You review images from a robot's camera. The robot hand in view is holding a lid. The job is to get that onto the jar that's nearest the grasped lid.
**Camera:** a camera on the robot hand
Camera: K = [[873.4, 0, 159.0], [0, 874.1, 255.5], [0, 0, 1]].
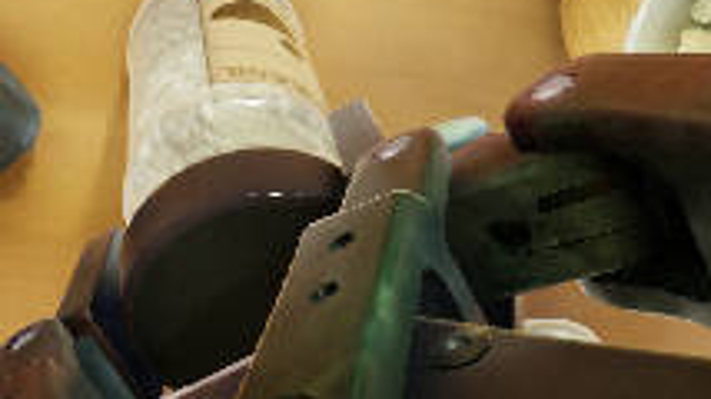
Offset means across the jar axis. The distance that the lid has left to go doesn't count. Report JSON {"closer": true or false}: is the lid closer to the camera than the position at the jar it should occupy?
{"closer": true}
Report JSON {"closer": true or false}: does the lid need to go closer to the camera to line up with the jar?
{"closer": false}
